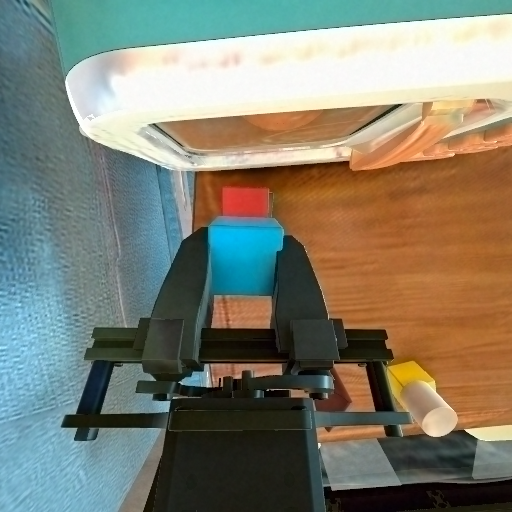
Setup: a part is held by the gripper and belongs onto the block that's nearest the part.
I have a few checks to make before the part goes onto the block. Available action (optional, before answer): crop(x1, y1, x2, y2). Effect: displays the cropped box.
crop(130, 170, 320, 360)
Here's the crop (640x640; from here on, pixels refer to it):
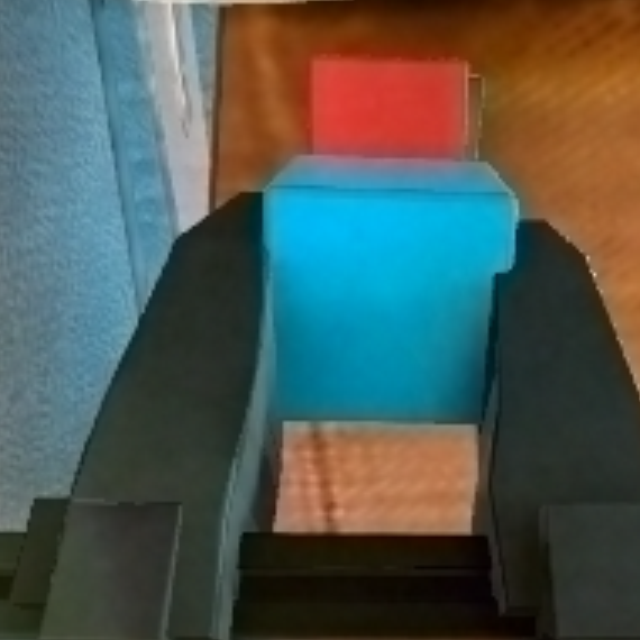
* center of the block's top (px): [386, 221]
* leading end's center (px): [388, 254]
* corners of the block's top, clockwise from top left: [305, 55], [469, 59], [460, 371], [309, 370]
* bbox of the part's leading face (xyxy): [290, 154, 491, 348]
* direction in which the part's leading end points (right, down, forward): [-0.04, -0.28, 0.96]

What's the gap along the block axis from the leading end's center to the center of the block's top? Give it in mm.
Can't tell exactly when looking along the axis: probably 29 to 46 mm. A look from the side would help.
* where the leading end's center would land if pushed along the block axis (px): [388, 222]
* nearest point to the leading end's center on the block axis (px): [385, 253]

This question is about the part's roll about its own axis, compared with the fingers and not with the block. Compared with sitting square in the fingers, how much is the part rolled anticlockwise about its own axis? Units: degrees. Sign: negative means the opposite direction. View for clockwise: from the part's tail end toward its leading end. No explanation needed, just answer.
-1

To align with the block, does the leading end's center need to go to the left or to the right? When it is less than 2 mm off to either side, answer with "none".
none

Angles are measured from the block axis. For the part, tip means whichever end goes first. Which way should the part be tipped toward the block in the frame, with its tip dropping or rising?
dropping

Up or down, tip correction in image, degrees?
Down 3°
